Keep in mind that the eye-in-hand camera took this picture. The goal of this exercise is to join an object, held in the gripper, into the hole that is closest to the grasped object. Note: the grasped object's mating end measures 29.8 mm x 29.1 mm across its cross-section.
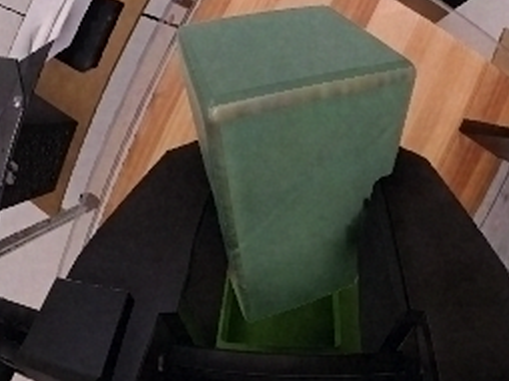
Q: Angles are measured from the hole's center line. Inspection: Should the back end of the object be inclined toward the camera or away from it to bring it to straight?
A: The back end should be inclined 3° away from the camera.
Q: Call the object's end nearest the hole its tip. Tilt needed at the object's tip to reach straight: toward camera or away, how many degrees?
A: Toward, 3°
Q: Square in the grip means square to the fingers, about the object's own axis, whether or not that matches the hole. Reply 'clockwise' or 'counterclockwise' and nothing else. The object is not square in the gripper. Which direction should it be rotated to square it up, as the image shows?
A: clockwise
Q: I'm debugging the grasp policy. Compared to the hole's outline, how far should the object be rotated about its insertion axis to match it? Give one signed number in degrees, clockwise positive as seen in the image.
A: 23°
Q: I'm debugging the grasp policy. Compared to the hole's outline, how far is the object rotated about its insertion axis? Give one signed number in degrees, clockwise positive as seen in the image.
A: -23°
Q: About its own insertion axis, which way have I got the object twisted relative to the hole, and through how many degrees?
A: Counterclockwise, through 23 degrees.
